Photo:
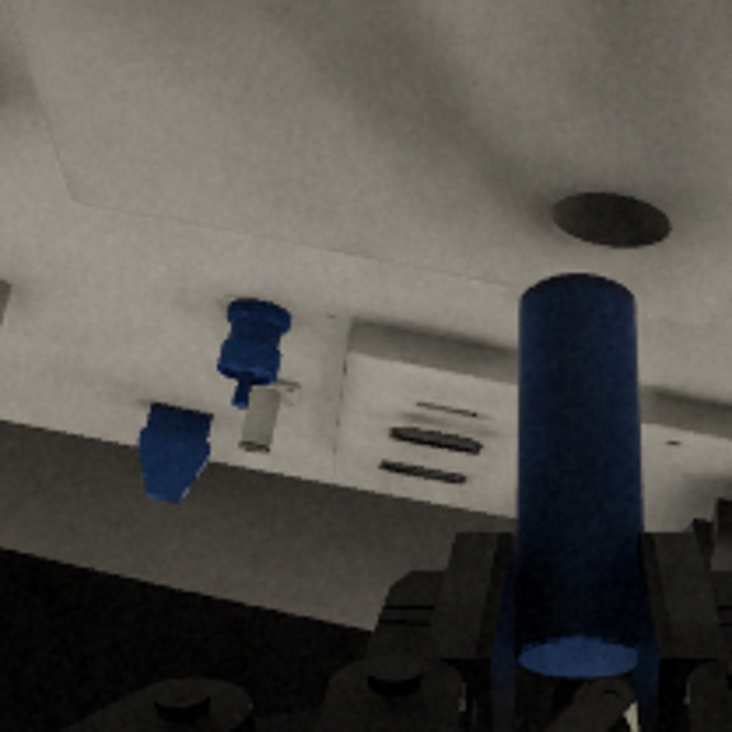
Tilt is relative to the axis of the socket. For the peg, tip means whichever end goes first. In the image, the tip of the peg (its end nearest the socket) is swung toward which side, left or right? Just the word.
left

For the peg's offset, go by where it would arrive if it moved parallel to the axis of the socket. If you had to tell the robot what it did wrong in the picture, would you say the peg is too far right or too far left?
I'd say it's too far left.

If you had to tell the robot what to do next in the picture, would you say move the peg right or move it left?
I'd say move it right.

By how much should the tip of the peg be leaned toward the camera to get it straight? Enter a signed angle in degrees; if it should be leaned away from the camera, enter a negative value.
10°

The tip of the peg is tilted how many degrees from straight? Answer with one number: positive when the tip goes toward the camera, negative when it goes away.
-10°
